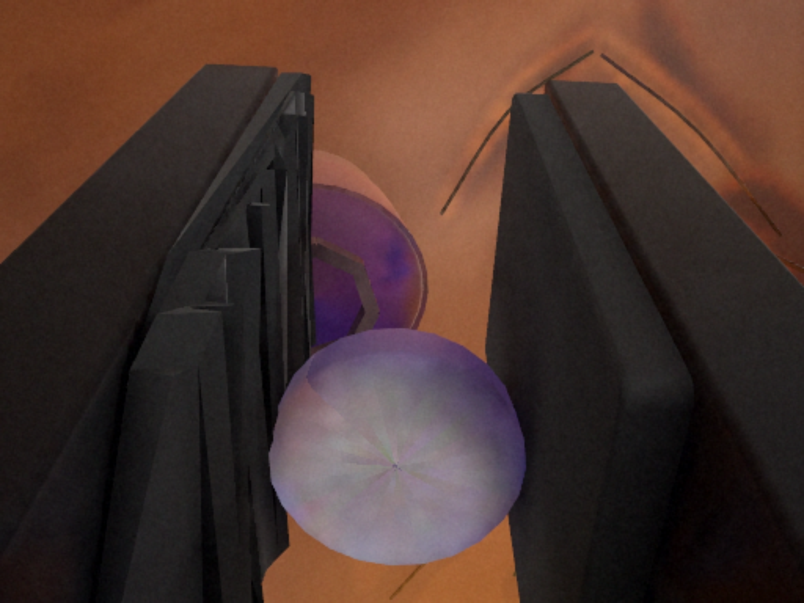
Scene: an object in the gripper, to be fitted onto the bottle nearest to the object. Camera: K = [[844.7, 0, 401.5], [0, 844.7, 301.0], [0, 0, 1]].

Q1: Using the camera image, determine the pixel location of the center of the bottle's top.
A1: [312, 309]
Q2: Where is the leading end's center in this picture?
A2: [397, 425]
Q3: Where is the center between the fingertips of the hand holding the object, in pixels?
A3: [404, 225]
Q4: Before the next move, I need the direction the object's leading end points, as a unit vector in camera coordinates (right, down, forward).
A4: [0.00, -0.23, 0.97]
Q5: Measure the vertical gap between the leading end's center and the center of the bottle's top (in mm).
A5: 23.2
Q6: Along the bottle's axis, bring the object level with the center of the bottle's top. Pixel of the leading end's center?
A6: [374, 334]
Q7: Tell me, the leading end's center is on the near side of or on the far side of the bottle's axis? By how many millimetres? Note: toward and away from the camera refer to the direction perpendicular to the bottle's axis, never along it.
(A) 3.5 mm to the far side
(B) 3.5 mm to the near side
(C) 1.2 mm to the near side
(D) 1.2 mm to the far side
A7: A
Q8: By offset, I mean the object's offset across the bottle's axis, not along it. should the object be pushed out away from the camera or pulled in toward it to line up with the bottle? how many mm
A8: pulled in toward the camera, 3.5 mm
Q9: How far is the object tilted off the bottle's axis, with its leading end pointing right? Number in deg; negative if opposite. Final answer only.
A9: 6
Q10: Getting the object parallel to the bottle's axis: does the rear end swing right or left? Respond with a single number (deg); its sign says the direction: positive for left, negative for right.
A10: -6
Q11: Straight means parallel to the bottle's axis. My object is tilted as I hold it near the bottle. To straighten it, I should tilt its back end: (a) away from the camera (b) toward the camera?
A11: a
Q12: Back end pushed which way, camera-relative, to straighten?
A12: Away from the camera.
